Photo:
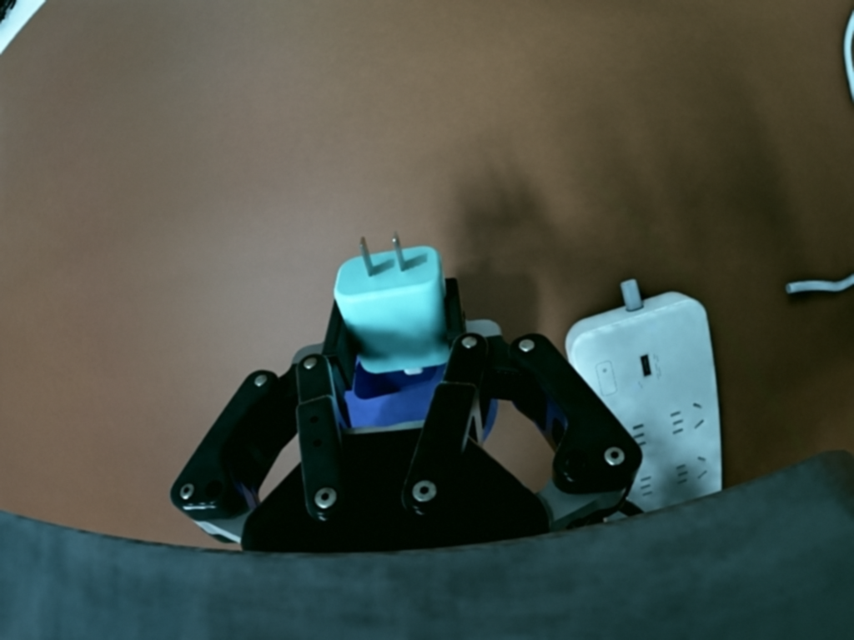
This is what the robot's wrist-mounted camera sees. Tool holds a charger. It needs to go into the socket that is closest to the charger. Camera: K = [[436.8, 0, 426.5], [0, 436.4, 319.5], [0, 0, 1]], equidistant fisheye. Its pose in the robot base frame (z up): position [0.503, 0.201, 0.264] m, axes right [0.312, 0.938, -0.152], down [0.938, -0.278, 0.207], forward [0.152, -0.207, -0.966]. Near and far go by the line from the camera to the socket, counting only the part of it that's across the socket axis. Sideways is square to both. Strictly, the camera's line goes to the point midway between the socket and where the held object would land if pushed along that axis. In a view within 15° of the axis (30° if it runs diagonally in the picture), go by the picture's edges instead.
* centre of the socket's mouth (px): [394, 368]
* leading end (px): [414, 371]
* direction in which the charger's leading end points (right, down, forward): [0.16, 0.74, 0.66]
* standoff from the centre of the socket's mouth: 1.4 mm
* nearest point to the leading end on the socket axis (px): [393, 366]
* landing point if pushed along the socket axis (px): [415, 372]
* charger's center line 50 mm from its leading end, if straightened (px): [370, 296]
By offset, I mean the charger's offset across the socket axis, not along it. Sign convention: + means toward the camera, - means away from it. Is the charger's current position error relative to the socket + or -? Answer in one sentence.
The error is +.
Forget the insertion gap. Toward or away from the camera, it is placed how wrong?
Too much toward the camera
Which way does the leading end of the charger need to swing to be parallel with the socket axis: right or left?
right
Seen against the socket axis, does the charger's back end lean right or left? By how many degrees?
right, 10°
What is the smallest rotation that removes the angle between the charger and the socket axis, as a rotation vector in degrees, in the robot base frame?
[6, 1, 9]
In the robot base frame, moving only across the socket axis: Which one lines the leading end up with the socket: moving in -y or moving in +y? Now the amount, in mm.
-y, 11.5 mm
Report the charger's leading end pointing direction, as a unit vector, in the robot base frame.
[0.84, -0.19, -0.51]
